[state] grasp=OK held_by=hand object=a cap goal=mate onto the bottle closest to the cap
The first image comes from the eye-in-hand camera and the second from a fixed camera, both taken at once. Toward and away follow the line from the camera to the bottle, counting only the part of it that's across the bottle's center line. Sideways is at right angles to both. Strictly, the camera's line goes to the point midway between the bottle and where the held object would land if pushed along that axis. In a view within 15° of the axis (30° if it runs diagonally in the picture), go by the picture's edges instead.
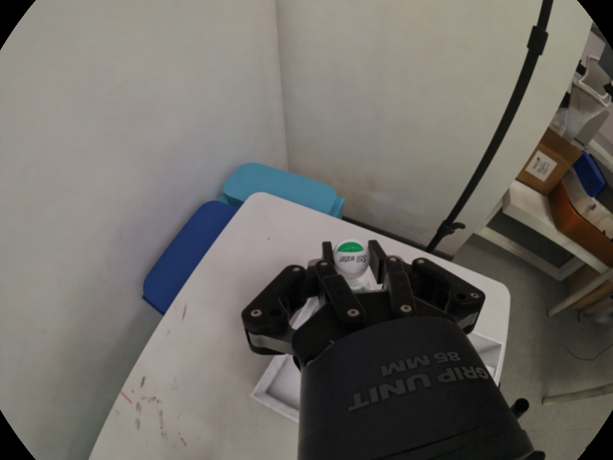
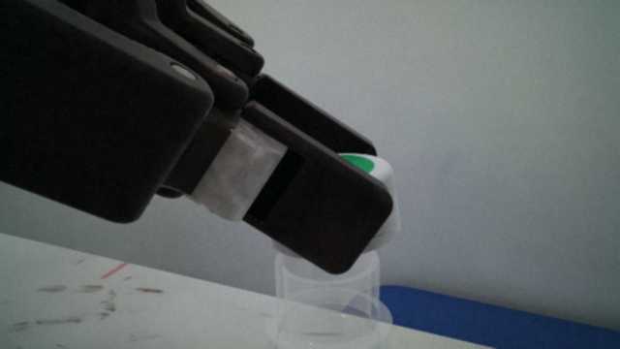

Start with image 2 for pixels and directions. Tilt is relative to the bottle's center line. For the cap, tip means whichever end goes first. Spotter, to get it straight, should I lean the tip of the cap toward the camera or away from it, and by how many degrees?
Away from the camera, 2°

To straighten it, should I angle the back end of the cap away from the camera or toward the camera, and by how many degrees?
Toward the camera, 2 degrees

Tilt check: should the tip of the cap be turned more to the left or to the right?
left

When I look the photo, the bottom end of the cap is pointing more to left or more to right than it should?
right

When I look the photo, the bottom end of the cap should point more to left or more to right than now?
left

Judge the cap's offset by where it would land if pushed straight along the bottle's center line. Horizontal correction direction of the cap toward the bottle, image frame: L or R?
L

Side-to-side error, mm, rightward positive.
2 mm

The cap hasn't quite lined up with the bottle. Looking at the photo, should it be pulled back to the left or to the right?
It should be pulled back to the left.

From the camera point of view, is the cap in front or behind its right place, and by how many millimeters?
Behind, 6 mm

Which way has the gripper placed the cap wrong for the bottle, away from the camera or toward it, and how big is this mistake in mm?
Away from the camera, 6 mm.

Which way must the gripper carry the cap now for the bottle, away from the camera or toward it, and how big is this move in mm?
Toward the camera, 6 mm.
